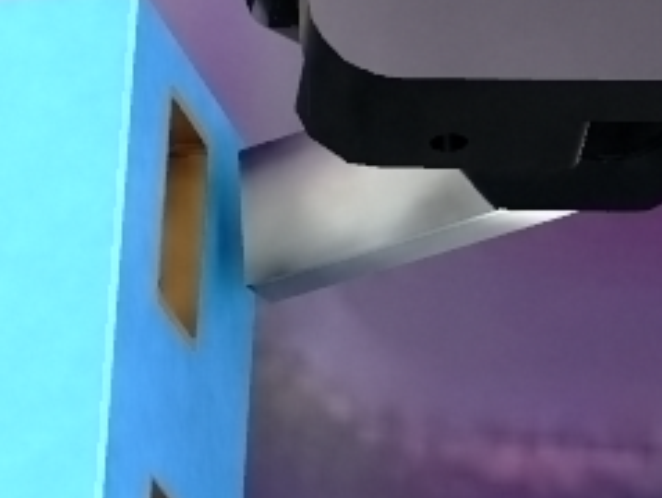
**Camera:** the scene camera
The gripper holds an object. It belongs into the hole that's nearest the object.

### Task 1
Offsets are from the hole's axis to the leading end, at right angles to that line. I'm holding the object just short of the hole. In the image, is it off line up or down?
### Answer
down
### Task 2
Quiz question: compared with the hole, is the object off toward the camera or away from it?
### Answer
Away from it
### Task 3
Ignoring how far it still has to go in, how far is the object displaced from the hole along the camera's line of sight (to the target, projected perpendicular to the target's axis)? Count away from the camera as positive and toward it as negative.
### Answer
+9 mm
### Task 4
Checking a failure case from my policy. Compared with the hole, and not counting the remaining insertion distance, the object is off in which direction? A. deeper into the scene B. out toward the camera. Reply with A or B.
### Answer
A
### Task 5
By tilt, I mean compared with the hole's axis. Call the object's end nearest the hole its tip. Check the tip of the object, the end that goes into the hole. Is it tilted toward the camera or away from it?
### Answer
Away from it
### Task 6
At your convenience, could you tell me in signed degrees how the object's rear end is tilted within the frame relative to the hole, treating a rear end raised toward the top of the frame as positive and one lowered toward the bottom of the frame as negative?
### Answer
+10°
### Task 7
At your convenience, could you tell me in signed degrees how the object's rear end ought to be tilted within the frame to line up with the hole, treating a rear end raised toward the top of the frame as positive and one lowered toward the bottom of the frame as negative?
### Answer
-10°
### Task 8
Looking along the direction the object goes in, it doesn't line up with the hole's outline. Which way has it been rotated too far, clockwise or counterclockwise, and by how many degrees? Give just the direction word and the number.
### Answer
counterclockwise 4
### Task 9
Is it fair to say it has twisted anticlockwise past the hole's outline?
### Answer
Yes
